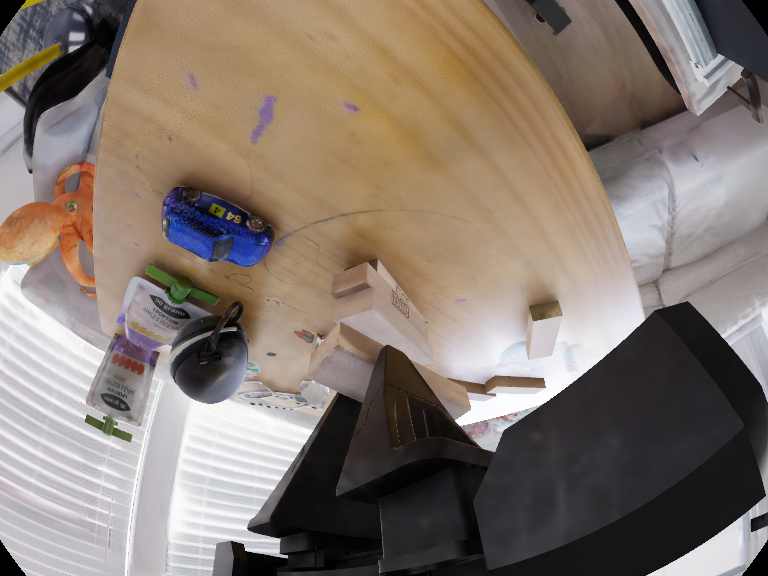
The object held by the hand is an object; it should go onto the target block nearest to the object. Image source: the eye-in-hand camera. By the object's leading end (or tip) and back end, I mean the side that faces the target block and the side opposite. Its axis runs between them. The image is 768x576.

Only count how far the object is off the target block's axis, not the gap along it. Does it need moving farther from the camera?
Yes.
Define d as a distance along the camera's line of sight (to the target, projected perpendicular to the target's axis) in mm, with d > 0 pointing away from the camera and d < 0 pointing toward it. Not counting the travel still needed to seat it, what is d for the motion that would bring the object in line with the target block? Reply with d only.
30
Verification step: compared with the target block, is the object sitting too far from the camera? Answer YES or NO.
NO
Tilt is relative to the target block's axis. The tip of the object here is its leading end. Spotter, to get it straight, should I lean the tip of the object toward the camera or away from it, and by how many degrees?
Toward the camera, 20°
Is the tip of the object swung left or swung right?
It's swung left.
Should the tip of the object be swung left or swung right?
It should be swung right.
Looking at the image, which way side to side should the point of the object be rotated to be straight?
Right
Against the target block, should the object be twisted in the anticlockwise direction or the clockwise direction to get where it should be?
clockwise
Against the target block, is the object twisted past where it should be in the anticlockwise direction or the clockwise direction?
anticlockwise
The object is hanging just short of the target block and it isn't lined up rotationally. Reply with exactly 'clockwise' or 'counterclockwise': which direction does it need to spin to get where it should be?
clockwise
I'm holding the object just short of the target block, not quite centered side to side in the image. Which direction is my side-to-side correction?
Leftward.
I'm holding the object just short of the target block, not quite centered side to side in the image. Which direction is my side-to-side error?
Rightward.
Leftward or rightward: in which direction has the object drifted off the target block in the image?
Rightward
